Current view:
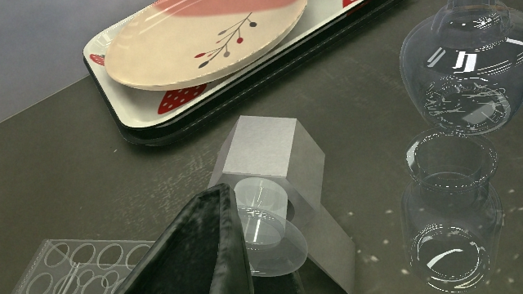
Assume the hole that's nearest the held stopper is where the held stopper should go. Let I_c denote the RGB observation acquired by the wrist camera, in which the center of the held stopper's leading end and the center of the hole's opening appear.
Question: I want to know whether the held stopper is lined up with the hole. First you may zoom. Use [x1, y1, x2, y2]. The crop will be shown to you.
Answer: [190, 100, 370, 280]
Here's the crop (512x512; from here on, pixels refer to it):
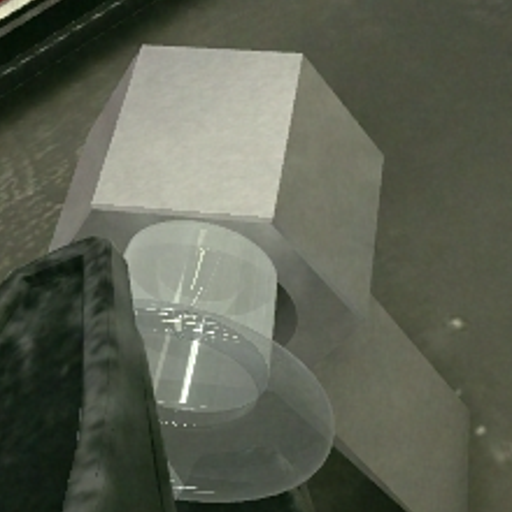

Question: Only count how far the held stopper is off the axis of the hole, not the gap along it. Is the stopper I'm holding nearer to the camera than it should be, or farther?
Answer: It's nearer than it should be.

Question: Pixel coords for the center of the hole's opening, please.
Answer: [195, 307]

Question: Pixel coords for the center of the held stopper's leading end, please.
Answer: [200, 270]

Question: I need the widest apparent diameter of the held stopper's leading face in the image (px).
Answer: 156 px

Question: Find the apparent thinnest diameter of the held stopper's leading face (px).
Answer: 92 px

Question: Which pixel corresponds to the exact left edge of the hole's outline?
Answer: [96, 285]

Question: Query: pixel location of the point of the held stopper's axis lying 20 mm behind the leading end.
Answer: [167, 405]

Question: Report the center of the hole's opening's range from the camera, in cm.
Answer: 15.9 cm

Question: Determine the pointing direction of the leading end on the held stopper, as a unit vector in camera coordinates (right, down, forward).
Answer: [0.19, -0.71, 0.68]

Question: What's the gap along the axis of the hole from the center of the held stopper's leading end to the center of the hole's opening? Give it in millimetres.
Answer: 1 mm

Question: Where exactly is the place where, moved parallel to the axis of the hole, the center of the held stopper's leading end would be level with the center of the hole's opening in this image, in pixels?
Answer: [202, 264]
